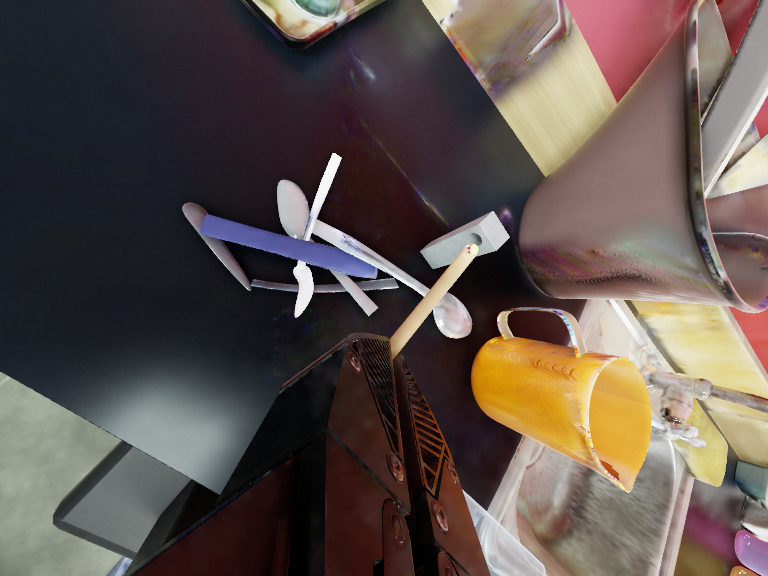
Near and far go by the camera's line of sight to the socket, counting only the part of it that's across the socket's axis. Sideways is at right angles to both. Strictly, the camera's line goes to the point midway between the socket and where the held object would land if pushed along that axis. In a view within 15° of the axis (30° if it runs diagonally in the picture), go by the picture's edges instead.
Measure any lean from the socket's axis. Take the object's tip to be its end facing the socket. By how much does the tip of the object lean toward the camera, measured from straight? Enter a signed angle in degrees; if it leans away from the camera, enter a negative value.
-11°
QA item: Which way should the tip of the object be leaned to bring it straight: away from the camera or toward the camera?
The tip should be leaned 11° toward the camera.
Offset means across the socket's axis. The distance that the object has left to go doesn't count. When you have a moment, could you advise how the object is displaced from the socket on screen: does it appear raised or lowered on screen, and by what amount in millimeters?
Lowered, 3.2 mm
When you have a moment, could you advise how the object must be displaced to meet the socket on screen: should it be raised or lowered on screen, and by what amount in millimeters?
Raised, 3.2 mm
